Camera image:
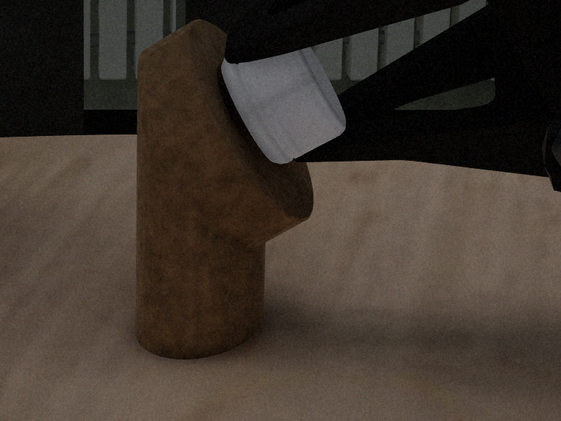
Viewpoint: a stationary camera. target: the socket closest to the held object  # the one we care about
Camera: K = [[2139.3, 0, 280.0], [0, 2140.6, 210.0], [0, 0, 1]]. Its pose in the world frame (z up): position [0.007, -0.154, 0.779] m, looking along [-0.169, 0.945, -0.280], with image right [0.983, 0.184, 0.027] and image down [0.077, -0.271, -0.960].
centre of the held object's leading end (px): x=247, y=113
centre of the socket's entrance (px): x=252, y=118
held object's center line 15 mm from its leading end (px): x=297, y=87
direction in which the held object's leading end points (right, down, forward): [-0.87, 0.46, 0.15]
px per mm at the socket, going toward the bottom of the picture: 3.7
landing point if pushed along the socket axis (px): x=240, y=118
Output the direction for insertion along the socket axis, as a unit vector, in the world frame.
[-0.84, 0.00, -0.55]
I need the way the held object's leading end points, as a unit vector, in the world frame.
[-0.85, -0.14, -0.51]
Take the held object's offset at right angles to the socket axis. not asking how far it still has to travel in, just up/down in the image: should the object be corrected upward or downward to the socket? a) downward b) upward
a
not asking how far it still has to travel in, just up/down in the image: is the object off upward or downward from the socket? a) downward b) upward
b
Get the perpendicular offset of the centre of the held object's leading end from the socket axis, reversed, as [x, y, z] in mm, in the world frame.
[1.5, 9.4, -2.3]
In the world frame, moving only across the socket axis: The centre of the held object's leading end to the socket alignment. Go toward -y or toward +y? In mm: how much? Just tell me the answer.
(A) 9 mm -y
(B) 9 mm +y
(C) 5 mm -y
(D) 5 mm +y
B
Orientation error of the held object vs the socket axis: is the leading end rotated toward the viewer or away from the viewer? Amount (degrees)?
8.4 degrees toward
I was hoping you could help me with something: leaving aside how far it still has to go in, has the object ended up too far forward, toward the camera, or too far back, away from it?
forward
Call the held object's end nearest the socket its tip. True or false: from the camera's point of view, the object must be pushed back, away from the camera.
True
